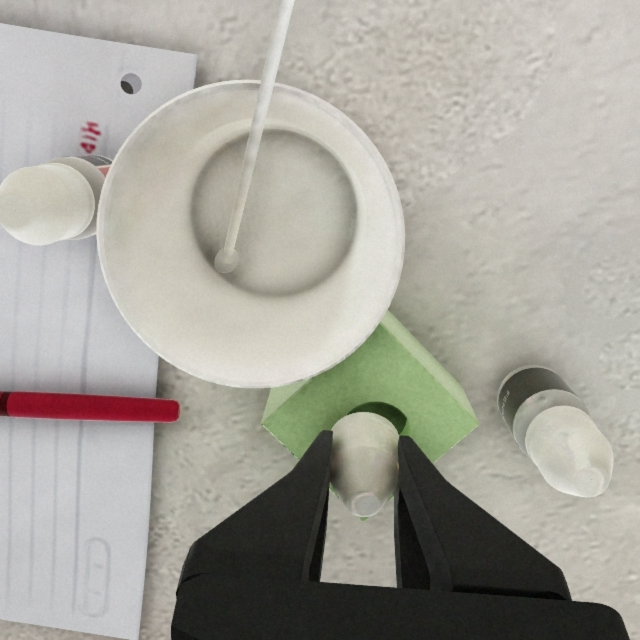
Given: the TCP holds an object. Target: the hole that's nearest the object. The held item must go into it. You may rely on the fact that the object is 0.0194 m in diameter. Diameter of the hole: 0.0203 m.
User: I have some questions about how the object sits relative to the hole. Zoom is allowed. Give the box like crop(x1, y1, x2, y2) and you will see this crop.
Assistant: crop(290, 330, 470, 510)
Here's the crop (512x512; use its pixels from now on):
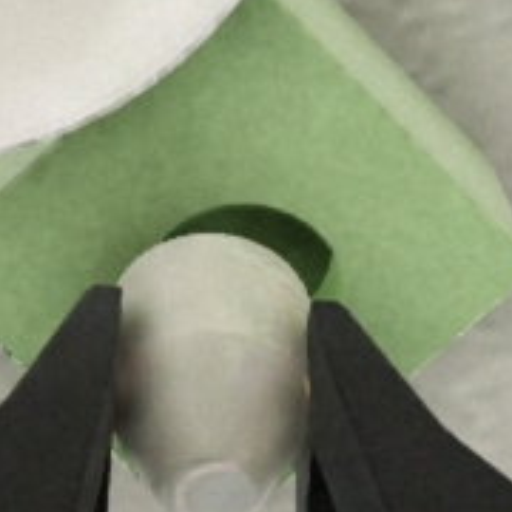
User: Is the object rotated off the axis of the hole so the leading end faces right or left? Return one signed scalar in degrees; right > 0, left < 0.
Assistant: 2
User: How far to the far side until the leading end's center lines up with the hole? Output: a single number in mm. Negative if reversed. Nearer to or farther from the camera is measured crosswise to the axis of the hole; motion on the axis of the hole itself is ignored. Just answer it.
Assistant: 0.5
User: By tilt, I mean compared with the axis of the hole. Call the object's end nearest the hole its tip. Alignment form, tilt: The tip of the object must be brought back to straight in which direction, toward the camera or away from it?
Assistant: The tip must be brought back 13° away from the camera.
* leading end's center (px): (210, 313)
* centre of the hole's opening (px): (243, 300)
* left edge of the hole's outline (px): (140, 308)
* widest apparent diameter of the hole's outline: 206 px
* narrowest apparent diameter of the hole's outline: 191 px
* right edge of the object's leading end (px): (310, 308)
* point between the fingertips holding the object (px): (211, 344)
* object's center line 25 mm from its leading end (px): (210, 489)
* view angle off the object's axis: 37°
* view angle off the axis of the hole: 23°
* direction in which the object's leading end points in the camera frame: [0.05, -0.46, 0.89]
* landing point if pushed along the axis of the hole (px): (209, 298)
